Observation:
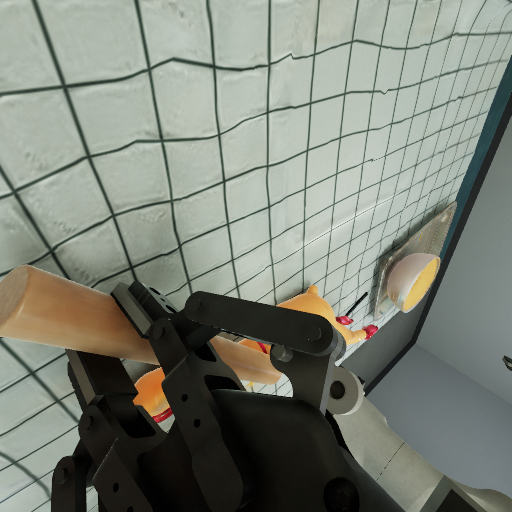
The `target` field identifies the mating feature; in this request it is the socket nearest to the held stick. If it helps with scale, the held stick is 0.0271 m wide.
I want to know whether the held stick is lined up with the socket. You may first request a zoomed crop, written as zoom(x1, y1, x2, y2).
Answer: zoom(210, 260, 410, 460)
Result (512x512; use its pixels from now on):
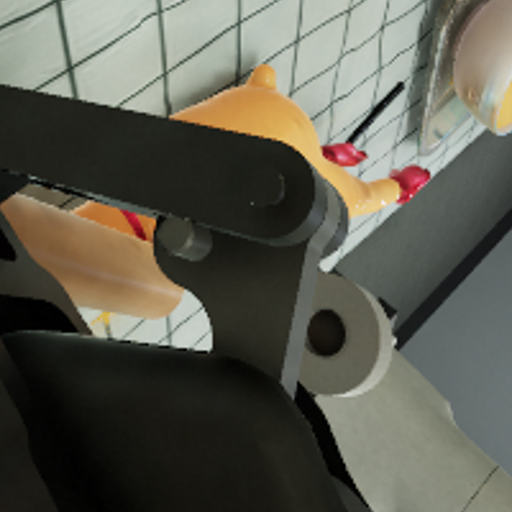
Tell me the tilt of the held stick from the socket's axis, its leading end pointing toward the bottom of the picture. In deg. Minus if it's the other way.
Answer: 0
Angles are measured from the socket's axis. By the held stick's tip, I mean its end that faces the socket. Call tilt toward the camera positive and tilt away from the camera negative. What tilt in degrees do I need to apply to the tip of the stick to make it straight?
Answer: +3°
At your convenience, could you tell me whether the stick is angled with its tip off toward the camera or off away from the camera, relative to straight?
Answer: Away
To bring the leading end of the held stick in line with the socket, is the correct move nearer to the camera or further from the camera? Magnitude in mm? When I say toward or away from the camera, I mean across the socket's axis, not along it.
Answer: 2.1 mm further
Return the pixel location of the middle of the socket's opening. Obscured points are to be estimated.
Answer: [322, 331]
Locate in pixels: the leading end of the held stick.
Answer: [154, 282]
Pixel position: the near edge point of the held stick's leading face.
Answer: [185, 290]
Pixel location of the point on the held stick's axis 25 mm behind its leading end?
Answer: [126, 274]
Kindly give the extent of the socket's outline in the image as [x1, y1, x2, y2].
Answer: [299, 306, 345, 357]
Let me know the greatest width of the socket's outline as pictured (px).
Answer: 52
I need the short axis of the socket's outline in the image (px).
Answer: 45
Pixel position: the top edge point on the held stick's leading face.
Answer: [162, 247]
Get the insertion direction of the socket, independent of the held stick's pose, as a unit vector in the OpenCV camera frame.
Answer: [0.49, 0.43, 0.76]
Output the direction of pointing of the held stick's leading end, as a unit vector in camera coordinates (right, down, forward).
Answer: [0.45, 0.42, 0.78]
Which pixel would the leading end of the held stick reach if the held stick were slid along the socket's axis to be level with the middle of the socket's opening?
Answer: [325, 329]
